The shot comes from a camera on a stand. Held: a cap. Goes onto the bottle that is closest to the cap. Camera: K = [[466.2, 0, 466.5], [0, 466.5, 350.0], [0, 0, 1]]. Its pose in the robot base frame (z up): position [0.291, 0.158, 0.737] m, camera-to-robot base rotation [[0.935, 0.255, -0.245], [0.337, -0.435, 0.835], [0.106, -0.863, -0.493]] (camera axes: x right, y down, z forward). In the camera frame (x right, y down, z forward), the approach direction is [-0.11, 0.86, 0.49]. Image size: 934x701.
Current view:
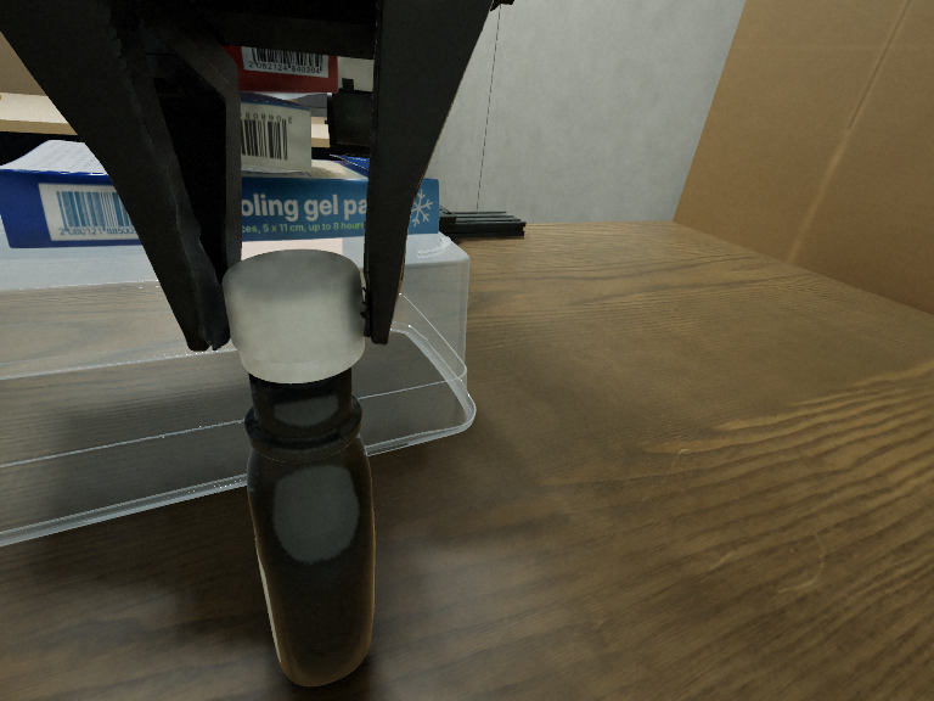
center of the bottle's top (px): [301, 365]
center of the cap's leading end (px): [305, 350]
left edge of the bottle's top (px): [247, 369]
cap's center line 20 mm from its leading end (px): [293, 274]
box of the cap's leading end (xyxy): [241, 322, 364, 384]
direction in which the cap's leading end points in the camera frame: [-0.05, 0.85, 0.52]
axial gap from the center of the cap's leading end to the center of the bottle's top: 3.5 mm
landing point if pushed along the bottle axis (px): [306, 362]
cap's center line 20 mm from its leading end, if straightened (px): [299, 273]
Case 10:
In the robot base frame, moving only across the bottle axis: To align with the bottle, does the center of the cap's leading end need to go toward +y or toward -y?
-y
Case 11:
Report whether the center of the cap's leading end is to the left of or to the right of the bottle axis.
right
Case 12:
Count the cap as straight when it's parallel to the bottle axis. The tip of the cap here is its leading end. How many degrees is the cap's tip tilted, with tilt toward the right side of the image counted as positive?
4°
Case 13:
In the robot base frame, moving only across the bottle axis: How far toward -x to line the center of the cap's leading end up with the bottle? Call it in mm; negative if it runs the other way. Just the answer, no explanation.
0.1
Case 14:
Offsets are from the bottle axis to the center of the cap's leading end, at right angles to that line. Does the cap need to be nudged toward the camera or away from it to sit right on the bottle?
Toward it
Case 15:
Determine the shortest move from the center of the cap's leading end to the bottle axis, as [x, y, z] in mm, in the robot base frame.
[-0.1, -1.7, 0.0]
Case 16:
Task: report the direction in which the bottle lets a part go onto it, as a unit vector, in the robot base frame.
[0.00, 0.00, -1.00]
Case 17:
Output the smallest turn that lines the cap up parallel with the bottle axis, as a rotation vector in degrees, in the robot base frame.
[-3, 3, 0]
